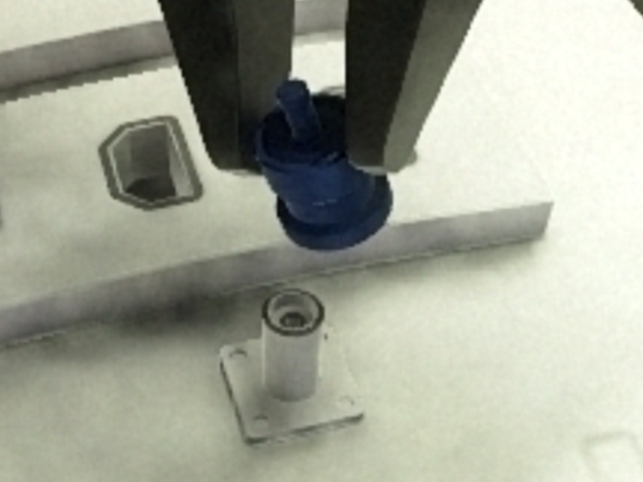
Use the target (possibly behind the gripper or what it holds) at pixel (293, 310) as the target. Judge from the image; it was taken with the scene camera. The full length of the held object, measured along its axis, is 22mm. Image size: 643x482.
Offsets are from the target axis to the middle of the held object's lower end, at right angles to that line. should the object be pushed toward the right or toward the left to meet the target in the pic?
toward the left
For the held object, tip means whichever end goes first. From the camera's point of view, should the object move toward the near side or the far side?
Toward the near side.
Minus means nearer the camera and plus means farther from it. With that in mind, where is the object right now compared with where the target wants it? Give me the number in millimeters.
+4.4 mm
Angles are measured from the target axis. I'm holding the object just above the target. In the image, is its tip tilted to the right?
Yes
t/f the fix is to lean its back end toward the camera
false
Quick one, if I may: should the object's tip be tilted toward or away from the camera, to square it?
Toward
